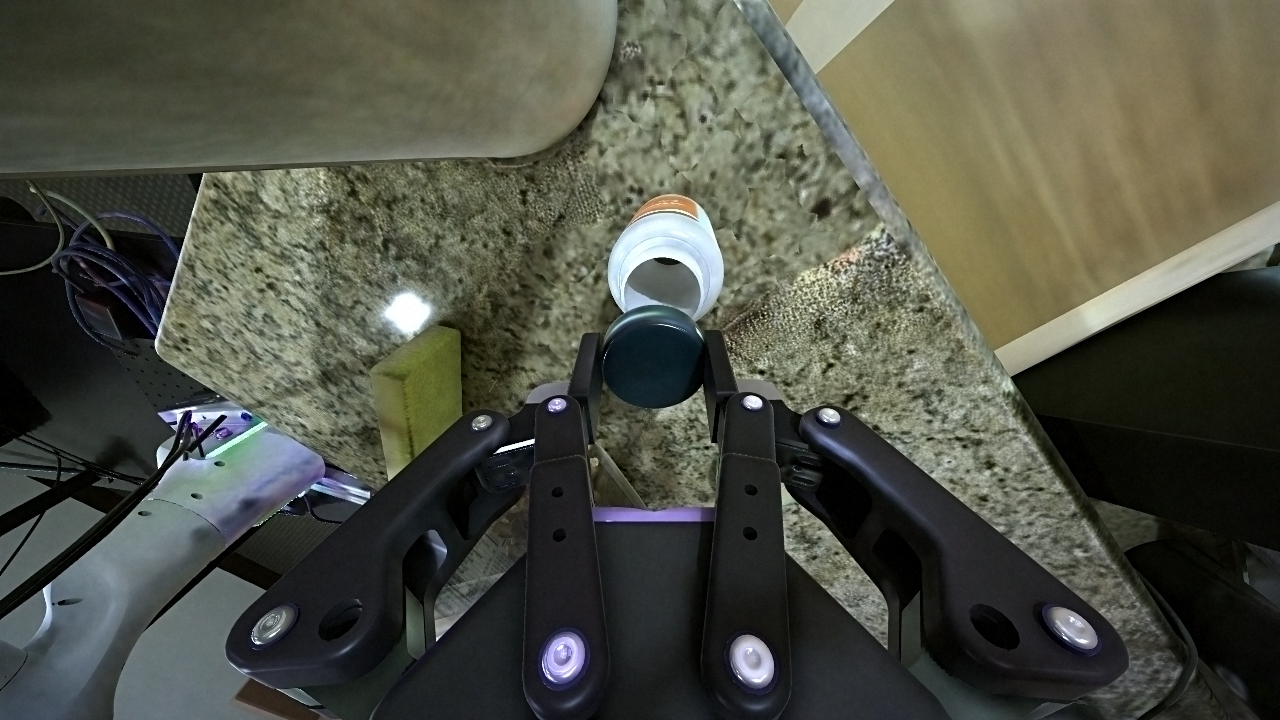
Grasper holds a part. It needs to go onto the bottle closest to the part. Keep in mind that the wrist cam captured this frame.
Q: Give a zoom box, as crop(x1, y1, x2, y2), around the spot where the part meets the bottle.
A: crop(520, 200, 790, 470)
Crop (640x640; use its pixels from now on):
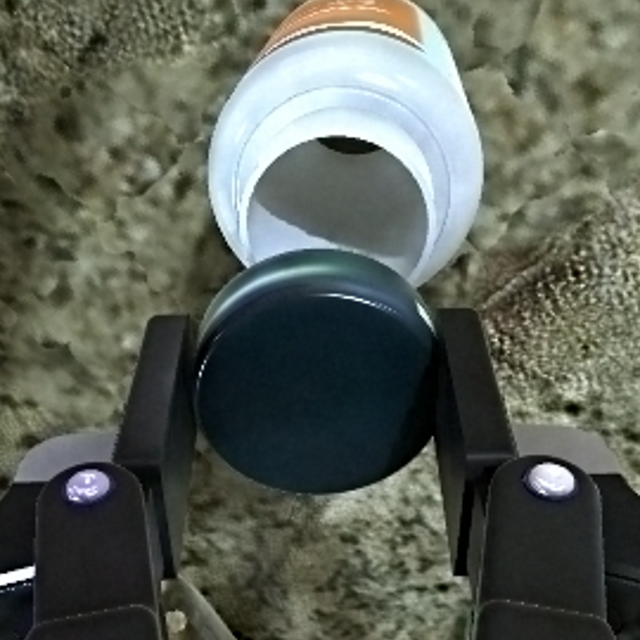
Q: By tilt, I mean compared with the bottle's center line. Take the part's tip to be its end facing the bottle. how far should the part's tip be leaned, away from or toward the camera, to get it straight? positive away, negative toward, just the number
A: +3.7°
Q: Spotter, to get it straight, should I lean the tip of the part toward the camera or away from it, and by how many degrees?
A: Away from the camera, 3.7°
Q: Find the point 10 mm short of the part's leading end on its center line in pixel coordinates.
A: [318, 390]
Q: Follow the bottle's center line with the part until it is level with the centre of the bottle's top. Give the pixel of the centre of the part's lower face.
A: [318, 341]
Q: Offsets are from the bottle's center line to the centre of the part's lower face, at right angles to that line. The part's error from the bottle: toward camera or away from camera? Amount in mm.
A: Away from camera, 21.0 mm.
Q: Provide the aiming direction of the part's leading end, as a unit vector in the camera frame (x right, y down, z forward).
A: [-0.01, -0.56, 0.83]
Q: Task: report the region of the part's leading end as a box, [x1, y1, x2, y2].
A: [196, 247, 436, 449]
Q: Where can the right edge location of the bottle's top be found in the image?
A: [435, 241]
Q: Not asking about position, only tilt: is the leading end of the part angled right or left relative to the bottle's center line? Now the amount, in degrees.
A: Left, 6.6°
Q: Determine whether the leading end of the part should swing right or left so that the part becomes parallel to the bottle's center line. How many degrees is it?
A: Right, 6.6°
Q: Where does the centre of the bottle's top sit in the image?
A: [336, 227]
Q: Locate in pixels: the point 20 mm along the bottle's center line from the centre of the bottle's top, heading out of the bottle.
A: [329, 276]
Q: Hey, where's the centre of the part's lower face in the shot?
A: [316, 355]
